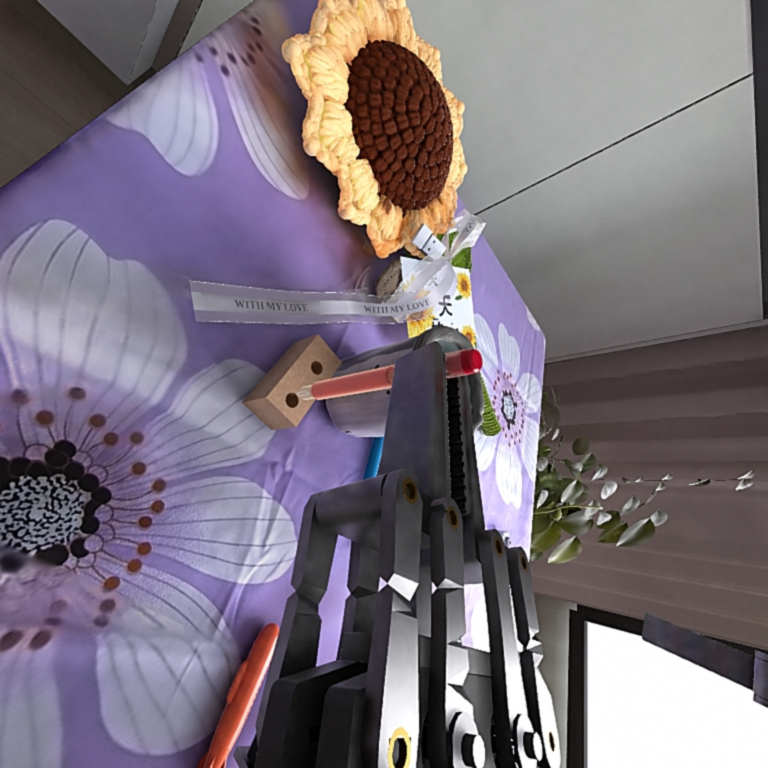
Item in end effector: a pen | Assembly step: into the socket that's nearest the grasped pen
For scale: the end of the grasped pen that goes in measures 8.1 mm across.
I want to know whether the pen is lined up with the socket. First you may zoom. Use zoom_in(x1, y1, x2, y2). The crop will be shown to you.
zoom_in(260, 340, 360, 440)
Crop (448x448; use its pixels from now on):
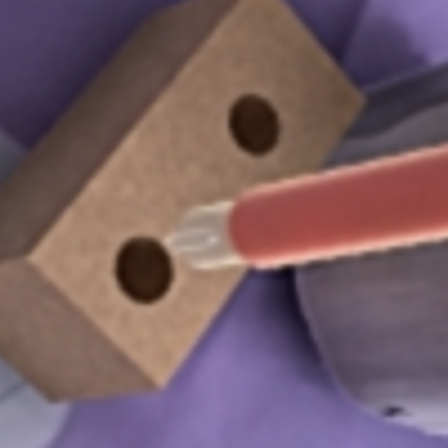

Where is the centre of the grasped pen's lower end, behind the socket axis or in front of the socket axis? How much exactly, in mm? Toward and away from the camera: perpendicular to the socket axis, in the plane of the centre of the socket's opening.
Behind, 1.7 mm

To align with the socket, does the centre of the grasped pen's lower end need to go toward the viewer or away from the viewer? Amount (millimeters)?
Toward, 1.7 mm

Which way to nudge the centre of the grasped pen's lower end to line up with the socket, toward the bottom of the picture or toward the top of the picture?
Down

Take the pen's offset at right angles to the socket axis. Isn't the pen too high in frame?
Yes
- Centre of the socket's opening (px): (144, 270)
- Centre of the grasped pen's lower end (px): (169, 244)
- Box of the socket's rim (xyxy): [114, 236, 173, 304]
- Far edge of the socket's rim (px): (173, 263)
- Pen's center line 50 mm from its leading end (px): (414, 196)
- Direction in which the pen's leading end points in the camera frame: [-0.73, 0.13, 0.67]
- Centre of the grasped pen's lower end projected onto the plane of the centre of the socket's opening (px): (150, 248)
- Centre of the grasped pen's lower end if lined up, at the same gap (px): (162, 266)
